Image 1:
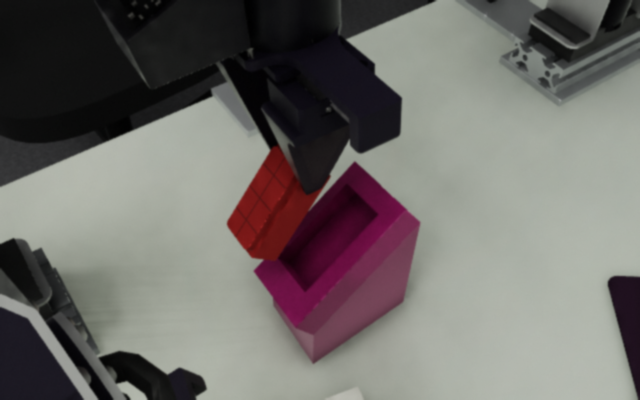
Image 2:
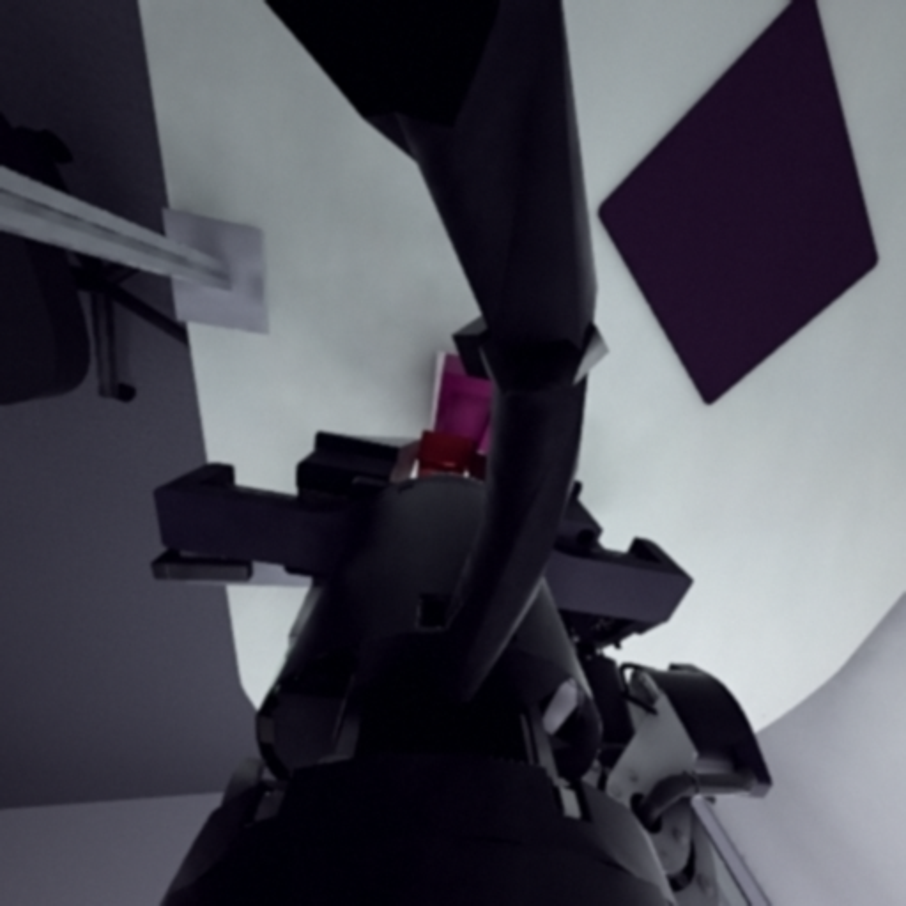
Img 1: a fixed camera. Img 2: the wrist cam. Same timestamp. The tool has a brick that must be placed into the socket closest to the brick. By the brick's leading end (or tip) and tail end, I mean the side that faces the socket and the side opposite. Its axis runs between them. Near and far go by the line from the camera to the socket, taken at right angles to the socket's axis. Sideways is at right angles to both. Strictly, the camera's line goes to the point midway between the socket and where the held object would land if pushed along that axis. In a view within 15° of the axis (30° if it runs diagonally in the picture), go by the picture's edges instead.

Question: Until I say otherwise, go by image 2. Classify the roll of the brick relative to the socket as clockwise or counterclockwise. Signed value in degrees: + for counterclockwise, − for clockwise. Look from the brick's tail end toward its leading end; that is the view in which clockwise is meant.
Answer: -1
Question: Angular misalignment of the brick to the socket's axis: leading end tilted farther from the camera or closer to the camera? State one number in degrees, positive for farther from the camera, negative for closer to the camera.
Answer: -15
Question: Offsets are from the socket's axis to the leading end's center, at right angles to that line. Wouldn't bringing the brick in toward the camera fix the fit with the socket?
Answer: No
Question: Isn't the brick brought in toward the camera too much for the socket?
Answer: Yes
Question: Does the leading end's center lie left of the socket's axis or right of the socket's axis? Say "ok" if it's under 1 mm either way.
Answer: Left
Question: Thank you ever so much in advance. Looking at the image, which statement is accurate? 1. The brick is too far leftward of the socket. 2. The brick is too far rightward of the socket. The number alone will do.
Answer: 1
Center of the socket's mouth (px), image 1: (326, 236)
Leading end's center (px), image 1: (288, 204)
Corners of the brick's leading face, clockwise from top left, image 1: (302, 146), (331, 176), (275, 261), (250, 229)
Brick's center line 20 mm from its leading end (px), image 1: (264, 198)
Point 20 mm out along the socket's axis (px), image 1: (309, 226)
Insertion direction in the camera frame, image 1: [0.50, 0.37, 0.78]
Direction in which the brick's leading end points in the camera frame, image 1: [0.66, 0.15, 0.73]
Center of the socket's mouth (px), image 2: (465, 425)
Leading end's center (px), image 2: (442, 452)
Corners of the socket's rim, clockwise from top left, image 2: (450, 389), (497, 398), (477, 454), (439, 447)
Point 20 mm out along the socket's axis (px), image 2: (463, 445)
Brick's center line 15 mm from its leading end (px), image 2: (439, 472)
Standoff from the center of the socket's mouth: 31 mm
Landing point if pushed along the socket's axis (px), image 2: (447, 421)
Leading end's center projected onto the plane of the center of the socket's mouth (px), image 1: (315, 221)
